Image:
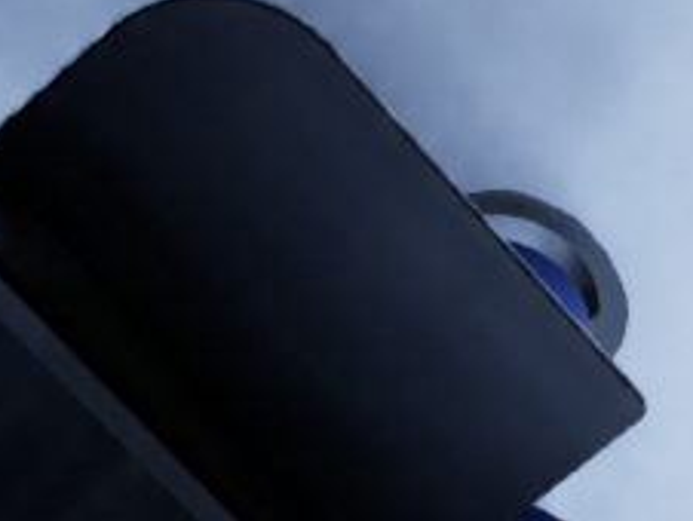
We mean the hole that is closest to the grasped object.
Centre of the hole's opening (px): [504, 301]
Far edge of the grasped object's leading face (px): [473, 384]
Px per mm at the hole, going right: 11.3
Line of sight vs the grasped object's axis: 35°
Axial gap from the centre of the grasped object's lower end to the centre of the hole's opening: 3 mm
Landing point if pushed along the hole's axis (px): [508, 297]
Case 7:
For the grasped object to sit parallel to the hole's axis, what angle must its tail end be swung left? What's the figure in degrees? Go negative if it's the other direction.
-2
